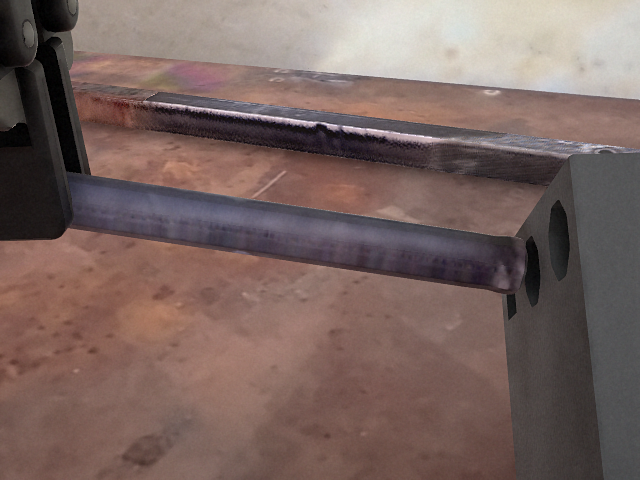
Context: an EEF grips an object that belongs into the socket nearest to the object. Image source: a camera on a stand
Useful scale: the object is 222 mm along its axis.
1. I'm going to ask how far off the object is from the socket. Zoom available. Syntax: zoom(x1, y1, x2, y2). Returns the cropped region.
zoom(250, 140, 550, 440)
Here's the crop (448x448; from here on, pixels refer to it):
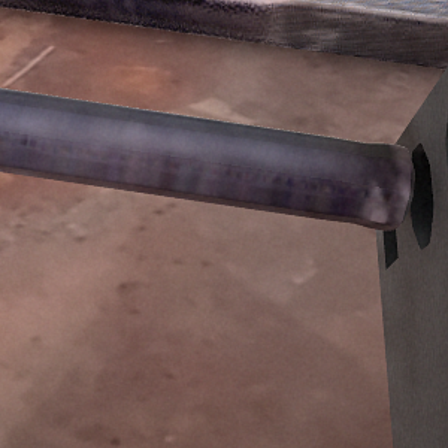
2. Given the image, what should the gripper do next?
Swing the object's back end 10° down in the image, pivoting on its leading end. Move the object 6 mm farther from the camera. Then slide it straight in.
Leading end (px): (407, 190)
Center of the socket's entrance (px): (420, 196)
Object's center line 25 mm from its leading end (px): (241, 166)
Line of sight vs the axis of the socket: 77°
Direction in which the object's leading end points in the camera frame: [0.99, 0.15, 0.00]
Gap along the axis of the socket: 3 mm
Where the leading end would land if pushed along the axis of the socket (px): (429, 189)
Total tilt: 10°
